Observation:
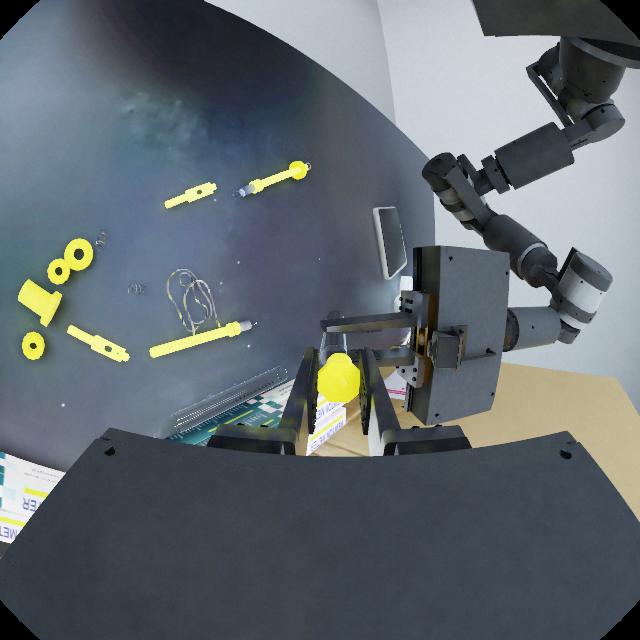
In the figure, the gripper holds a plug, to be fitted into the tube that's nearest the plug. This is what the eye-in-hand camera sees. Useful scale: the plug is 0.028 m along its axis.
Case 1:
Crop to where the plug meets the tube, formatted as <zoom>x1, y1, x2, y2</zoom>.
<zoom>290, 310, 390, 410</zoom>
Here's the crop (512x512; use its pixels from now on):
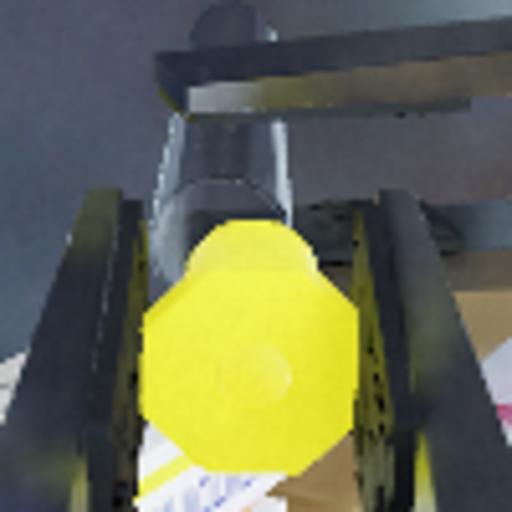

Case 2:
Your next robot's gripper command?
Move the plug 4 mm left. Then slide it straight in.
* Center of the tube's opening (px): (220, 243)
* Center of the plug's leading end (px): (252, 281)
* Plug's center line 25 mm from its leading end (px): (253, 364)
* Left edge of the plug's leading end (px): (185, 279)
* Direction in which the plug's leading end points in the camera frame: [0.06, -0.20, 0.98]
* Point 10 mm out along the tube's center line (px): (219, 268)
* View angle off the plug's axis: 20.4 deg
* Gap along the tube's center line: 15 mm
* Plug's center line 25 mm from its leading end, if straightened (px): (252, 361)
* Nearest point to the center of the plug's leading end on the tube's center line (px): (218, 281)
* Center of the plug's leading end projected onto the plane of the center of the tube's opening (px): (252, 243)
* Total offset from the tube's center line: 4 mm
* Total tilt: 0.9 deg
